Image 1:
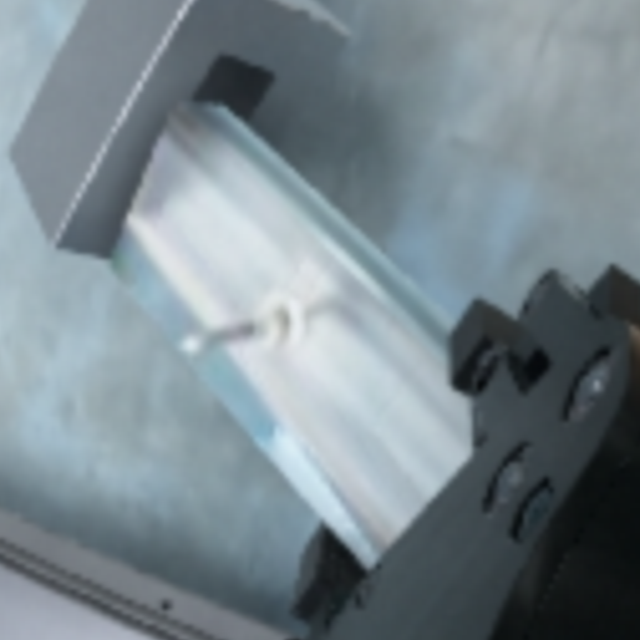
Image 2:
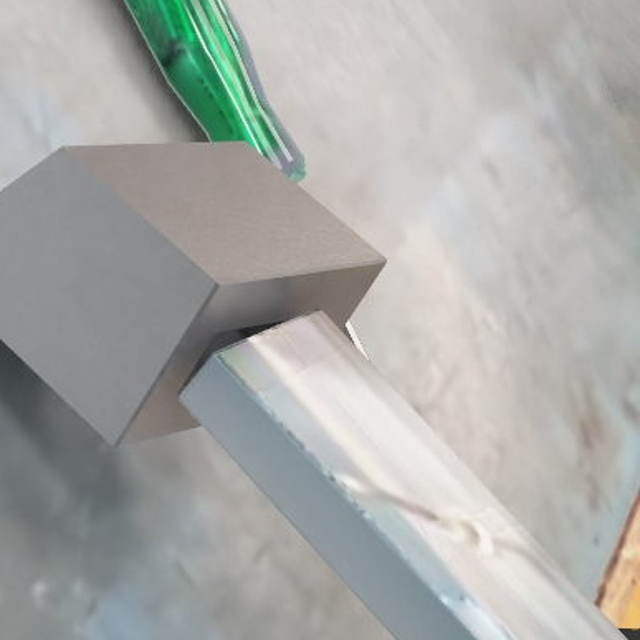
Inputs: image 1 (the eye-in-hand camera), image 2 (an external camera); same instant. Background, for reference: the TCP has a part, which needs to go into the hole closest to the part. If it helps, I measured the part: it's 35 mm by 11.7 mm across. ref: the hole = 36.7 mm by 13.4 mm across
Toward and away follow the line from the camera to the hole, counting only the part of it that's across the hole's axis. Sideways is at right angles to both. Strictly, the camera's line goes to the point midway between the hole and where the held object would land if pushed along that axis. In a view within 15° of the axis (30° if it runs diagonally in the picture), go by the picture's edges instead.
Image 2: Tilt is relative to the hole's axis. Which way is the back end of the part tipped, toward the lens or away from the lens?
Away from the lens
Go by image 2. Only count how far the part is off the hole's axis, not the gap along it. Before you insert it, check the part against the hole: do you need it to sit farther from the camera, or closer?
Farther
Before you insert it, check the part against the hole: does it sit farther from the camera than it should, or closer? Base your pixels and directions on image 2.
Closer
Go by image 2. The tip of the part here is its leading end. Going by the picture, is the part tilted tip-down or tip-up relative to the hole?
tip-up
